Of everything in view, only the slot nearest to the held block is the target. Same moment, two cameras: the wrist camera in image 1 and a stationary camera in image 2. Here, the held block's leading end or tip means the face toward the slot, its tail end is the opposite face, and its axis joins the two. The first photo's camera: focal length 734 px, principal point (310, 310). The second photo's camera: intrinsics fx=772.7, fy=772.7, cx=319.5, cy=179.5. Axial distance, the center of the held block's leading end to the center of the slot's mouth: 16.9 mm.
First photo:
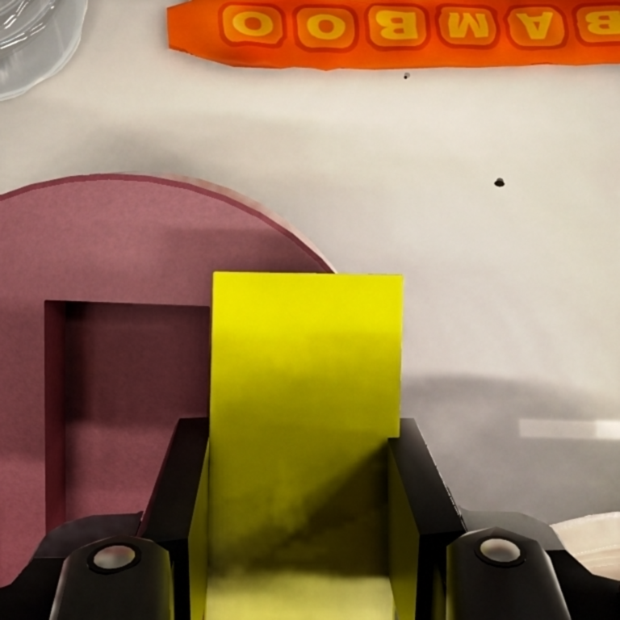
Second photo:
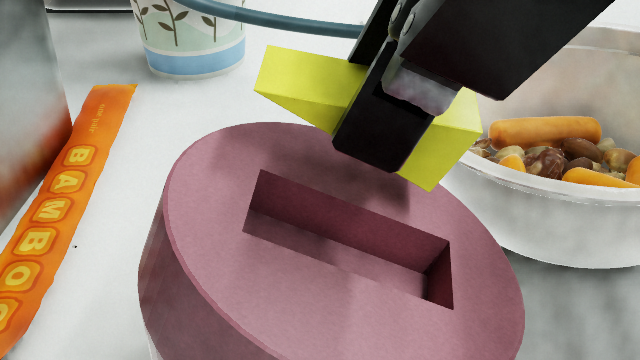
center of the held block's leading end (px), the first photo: (301, 438)
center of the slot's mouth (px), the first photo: (125, 457)
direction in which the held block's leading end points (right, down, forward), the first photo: [-0.06, -0.38, 0.92]
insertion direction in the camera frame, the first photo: [-0.07, -0.20, 0.98]
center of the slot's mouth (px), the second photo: (353, 236)
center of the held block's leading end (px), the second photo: (346, 118)
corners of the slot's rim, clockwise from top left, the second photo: (260, 168), (449, 241), (453, 310), (240, 231)
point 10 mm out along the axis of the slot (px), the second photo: (367, 210)
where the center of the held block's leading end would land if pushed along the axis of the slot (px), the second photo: (325, 160)
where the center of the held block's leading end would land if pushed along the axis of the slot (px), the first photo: (296, 405)

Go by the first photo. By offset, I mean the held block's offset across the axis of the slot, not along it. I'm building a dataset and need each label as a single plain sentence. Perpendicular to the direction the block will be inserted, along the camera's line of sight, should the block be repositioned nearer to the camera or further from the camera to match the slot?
It should be repositioned further from the camera.

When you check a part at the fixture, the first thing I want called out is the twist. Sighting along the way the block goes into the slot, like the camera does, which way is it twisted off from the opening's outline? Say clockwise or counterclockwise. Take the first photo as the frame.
counterclockwise

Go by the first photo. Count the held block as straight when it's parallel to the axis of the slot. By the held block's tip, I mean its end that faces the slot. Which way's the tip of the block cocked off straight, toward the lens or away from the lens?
Toward

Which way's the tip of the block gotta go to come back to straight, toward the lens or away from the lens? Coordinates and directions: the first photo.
Away

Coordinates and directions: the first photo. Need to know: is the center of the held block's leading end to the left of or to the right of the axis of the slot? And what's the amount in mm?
31 mm right

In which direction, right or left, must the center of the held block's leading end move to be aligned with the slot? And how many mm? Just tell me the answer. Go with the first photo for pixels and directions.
31 mm left
